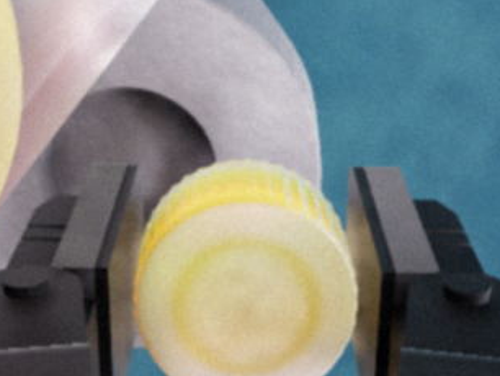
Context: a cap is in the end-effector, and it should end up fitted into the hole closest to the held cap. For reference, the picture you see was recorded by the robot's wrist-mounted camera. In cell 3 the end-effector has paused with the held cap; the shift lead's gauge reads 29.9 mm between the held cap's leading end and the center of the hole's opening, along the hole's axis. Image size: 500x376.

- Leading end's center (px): [243, 258]
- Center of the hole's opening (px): [127, 175]
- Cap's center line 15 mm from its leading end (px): [246, 293]
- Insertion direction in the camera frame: [0.06, -0.33, 0.94]
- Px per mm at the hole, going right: 5.7
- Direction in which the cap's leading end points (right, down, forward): [0.00, -0.29, 0.96]
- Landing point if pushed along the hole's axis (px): [249, 195]
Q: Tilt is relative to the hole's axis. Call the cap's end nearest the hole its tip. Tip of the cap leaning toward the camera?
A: No
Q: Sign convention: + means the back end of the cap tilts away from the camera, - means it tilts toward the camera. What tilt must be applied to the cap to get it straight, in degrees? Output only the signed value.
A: +3.6
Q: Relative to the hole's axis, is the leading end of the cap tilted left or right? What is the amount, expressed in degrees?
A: Left, 2.4°
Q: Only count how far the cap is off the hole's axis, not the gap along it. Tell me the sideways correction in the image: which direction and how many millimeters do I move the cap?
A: Left, 21.5 mm
